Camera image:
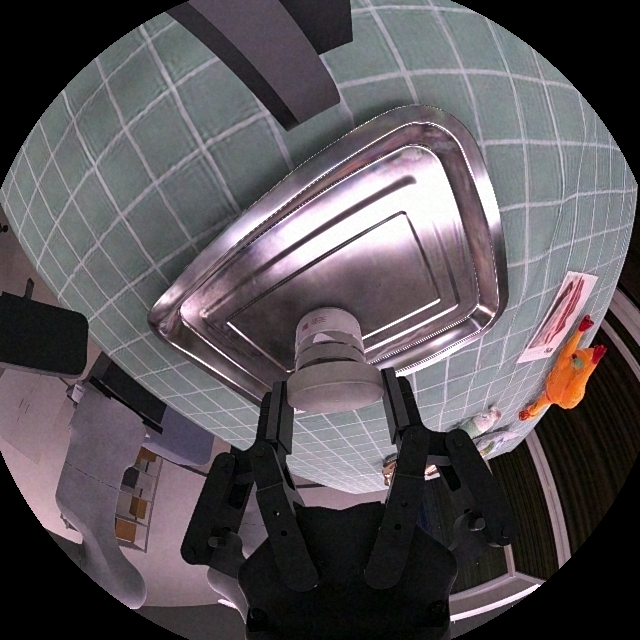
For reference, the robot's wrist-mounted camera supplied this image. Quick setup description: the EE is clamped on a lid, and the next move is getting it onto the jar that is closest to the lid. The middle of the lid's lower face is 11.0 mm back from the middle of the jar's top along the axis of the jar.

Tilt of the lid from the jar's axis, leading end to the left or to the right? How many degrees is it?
left, 1.4°

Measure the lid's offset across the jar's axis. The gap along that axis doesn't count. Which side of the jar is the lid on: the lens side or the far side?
the lens side

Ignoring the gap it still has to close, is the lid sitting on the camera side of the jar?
Yes

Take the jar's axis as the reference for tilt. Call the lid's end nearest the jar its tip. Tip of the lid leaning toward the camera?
Yes

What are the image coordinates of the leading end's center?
[334, 381]

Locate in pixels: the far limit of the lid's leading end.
[335, 396]

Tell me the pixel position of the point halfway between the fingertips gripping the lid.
[335, 389]

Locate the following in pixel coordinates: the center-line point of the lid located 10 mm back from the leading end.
[336, 398]

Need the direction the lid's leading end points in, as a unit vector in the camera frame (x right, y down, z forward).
[-0.06, -0.80, 0.59]

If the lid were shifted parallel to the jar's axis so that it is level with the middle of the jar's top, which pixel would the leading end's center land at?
[333, 366]

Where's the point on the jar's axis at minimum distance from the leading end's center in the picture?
[332, 393]
